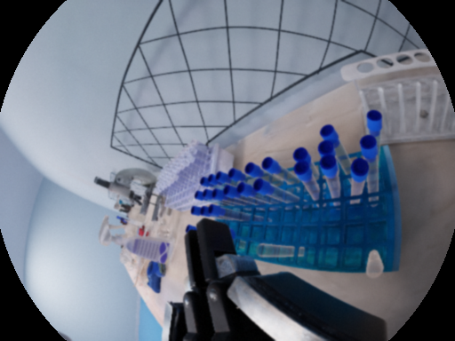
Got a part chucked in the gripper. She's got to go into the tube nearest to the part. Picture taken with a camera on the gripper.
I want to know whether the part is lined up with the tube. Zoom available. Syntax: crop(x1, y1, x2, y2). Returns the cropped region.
crop(190, 190, 290, 290)
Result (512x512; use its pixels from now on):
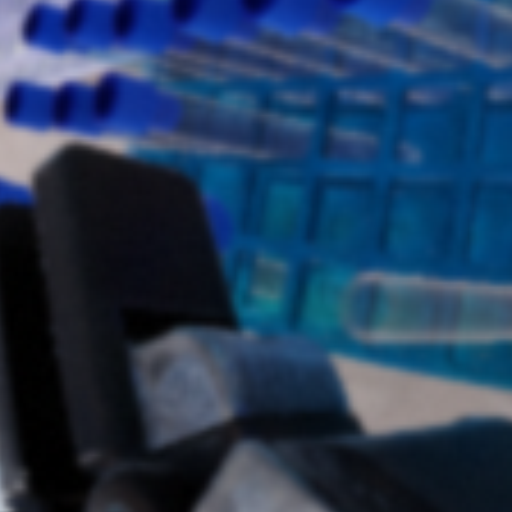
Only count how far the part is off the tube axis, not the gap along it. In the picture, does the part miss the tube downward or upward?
It misses upward in the picture.
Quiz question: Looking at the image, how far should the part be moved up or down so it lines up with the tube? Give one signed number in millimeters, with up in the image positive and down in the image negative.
-9 mm
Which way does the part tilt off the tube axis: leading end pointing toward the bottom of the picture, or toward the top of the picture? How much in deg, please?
Can't tell exactly from this view: probably between 26° up and 5° down. I'd look again from closer, or from another side.
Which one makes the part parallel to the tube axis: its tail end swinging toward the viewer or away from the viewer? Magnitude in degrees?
Can't tell exactly from this view: probably between 2° toward and 28° away. I'd look again from closer, or from another side.
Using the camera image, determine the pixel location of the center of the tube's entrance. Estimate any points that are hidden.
(365, 306)
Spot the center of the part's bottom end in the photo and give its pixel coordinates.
(208, 227)
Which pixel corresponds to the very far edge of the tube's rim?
(341, 303)
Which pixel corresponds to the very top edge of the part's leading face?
(209, 192)
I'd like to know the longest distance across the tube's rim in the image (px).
58
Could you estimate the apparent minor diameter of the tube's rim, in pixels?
48
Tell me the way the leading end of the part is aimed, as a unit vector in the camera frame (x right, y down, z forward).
[0.67, 0.22, 0.71]
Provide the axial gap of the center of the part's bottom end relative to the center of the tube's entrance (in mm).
35
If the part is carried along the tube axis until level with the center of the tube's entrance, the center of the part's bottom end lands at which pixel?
(358, 252)
